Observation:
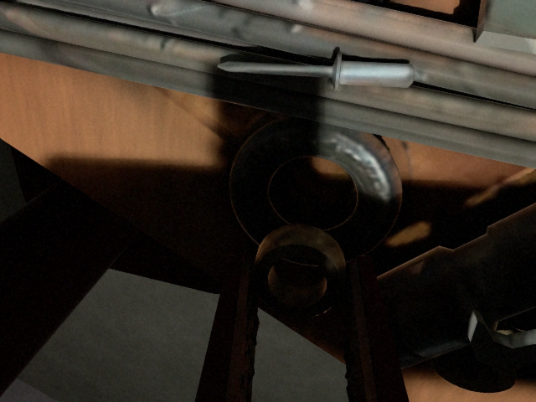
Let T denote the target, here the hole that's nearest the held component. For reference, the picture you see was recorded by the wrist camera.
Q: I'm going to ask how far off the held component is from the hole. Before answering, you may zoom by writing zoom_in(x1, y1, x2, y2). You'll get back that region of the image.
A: zoom_in(180, 100, 440, 360)
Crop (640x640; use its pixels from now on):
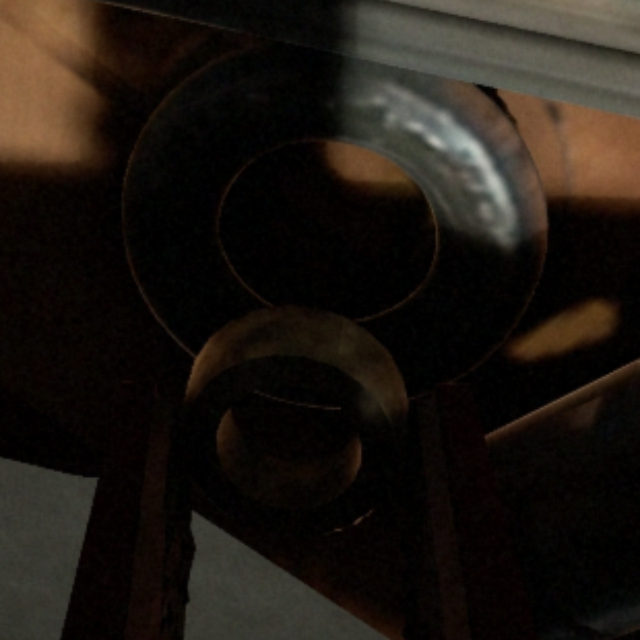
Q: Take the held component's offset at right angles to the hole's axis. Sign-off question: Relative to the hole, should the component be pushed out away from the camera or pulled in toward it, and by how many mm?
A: In toward the camera, 5.8 mm
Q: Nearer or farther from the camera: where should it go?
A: nearer
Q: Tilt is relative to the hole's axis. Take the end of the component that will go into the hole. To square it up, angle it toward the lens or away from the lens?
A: Toward the lens
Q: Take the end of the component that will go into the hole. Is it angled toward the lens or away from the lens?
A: Away from the lens
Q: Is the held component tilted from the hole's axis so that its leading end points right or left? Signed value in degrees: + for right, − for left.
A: -1
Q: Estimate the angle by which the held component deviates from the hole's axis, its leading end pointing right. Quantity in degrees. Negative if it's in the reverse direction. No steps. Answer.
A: -1
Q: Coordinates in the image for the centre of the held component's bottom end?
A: (295, 405)
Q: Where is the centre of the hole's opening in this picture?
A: (321, 257)
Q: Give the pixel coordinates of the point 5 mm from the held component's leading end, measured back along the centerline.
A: (291, 430)
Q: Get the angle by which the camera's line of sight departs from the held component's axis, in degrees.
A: 31
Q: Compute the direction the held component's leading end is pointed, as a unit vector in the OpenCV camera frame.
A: [0.17, -0.36, 0.92]
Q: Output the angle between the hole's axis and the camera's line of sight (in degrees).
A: 32
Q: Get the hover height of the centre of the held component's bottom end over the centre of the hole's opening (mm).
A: 20.4
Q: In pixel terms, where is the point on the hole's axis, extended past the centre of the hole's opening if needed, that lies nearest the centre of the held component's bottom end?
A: (299, 360)
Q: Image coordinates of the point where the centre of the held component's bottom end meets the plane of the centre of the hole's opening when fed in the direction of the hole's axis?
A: (317, 297)
